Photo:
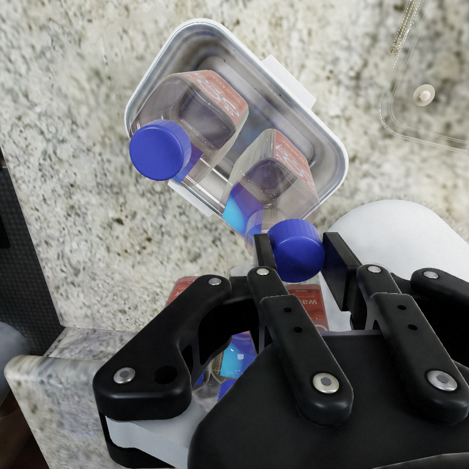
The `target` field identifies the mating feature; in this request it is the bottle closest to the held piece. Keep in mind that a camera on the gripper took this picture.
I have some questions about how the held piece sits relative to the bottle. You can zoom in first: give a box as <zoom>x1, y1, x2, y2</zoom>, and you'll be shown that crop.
<zoom>210, 150, 380, 320</zoom>
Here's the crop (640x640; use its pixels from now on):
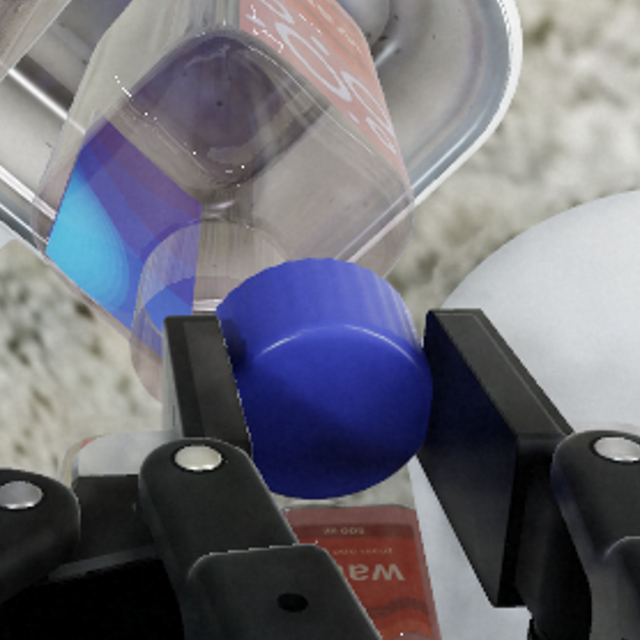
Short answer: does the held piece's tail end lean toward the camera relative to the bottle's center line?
No
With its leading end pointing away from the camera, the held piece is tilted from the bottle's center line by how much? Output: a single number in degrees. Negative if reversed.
-6
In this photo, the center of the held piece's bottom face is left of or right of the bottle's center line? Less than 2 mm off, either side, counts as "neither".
Right
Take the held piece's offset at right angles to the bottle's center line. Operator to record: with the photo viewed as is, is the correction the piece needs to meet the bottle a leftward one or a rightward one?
Leftward
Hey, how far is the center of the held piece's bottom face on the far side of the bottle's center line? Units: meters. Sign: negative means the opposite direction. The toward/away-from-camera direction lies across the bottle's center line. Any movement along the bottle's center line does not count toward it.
-0.0054
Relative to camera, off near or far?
Near
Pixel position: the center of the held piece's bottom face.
(306, 350)
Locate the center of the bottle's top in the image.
(211, 349)
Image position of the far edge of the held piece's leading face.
(304, 435)
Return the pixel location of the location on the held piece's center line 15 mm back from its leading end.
(324, 412)
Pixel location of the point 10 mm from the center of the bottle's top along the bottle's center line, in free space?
(209, 381)
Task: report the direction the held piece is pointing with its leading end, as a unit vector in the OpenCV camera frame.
[-0.01, -0.54, 0.84]
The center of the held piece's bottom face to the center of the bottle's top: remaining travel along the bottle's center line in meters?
0.0103 m
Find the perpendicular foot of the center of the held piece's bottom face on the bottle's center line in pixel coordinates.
(209, 382)
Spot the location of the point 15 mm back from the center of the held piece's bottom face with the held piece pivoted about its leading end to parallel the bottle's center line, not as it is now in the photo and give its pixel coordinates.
(311, 403)
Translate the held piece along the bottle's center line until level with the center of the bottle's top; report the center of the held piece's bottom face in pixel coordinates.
(304, 318)
